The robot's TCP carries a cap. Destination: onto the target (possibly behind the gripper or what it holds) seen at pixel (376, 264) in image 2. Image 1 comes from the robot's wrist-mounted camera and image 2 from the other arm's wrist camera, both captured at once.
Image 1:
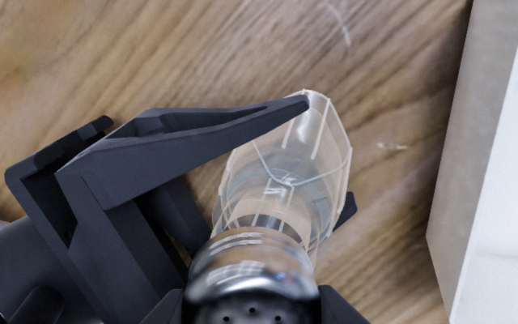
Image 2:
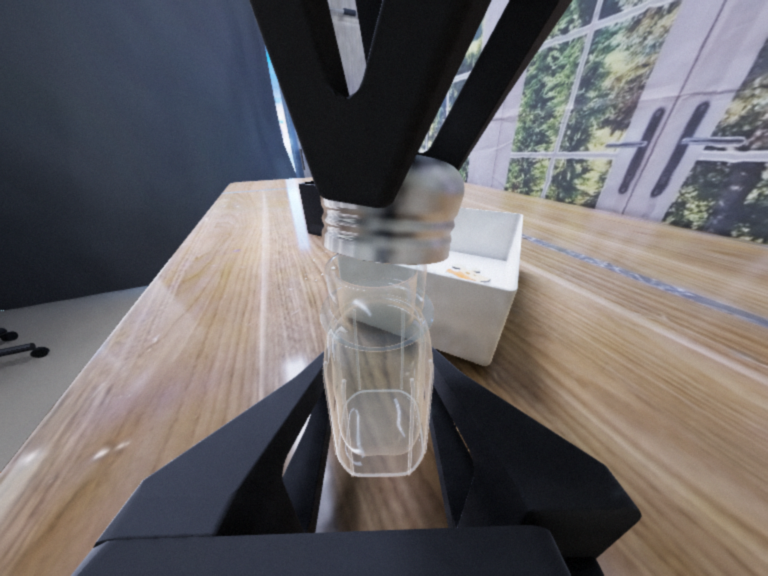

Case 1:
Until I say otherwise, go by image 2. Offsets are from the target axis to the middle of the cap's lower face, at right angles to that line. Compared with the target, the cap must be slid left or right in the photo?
Left
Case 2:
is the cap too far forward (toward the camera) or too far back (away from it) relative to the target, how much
too far forward, 3.1 mm
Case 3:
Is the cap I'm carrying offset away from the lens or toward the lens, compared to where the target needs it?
It's offset toward the lens.
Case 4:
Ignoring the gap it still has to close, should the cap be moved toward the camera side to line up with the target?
No
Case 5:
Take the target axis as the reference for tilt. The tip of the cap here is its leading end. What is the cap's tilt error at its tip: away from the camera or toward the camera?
The tip is off by 10.8° toward the camera.
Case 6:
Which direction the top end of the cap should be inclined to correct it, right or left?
It should be inclined to the left.
